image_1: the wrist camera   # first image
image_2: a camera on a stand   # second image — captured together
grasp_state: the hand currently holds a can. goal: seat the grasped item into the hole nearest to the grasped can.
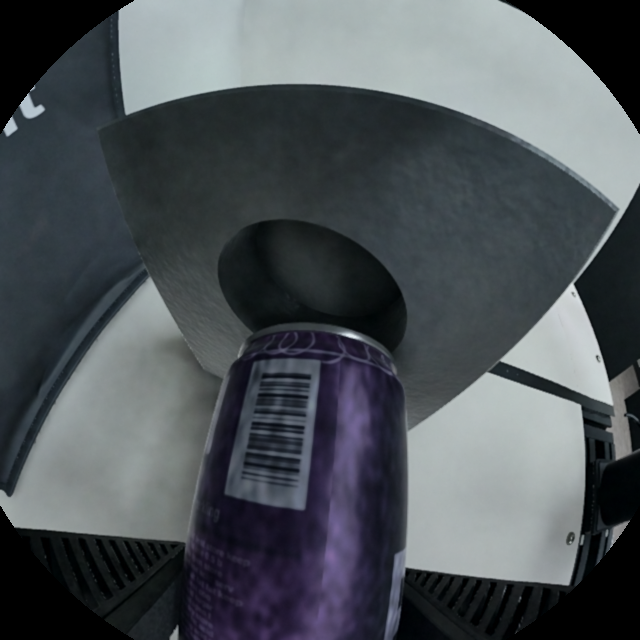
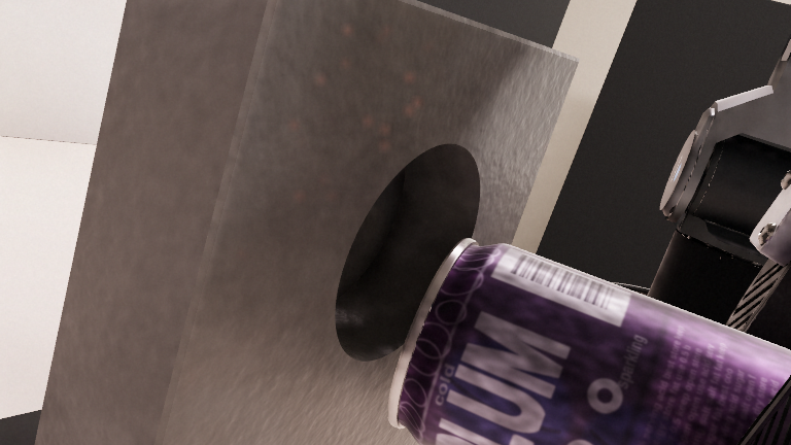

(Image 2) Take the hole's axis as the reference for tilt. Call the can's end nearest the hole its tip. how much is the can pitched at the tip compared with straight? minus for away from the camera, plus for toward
+12°

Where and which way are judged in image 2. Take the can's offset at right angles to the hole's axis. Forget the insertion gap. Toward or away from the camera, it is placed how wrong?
Too far away from the camera

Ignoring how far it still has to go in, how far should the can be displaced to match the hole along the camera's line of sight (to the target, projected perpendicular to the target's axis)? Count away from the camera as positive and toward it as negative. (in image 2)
-14.1 mm

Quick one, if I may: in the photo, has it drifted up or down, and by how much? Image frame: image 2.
Down, 15.0 mm

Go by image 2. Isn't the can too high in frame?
No

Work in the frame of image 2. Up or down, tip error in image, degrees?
Down 6°

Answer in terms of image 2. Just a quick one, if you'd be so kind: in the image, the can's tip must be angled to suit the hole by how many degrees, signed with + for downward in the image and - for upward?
-6°
